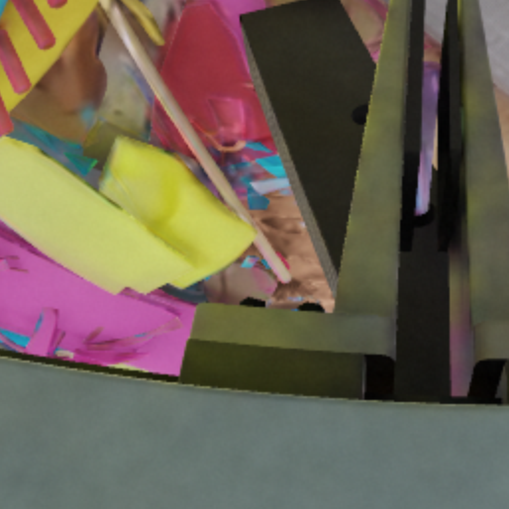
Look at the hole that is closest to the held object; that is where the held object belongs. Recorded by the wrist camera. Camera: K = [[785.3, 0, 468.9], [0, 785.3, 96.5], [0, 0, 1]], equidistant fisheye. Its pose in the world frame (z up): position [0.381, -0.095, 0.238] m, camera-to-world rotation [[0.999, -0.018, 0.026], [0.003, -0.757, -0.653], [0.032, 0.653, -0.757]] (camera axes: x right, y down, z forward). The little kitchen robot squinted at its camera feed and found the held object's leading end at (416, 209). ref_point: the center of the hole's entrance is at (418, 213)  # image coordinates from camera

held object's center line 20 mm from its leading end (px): (422, 141)
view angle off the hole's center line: 41°
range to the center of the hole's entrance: 20.4 cm
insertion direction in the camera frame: [-0.03, 0.76, 0.65]
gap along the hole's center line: 3.4 mm
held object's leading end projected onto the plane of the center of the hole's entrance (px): (416, 217)
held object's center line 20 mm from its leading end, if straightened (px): (414, 153)
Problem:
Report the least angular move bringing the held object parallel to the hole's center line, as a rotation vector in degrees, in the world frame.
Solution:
[14, 0, 5]
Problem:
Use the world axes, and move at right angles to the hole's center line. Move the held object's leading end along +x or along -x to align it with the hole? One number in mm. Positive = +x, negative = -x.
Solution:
+0.4
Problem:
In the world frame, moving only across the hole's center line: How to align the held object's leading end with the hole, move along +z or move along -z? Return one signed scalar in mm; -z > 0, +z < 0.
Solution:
+1.5
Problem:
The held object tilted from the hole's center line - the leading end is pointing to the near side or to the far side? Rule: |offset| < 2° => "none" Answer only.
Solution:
near side
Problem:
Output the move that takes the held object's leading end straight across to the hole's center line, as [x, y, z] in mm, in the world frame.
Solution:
[0.4, 0.0, -1.5]
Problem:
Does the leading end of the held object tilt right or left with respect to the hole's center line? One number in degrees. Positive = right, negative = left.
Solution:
-5
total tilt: 15°
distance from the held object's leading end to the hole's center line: 1.6 mm
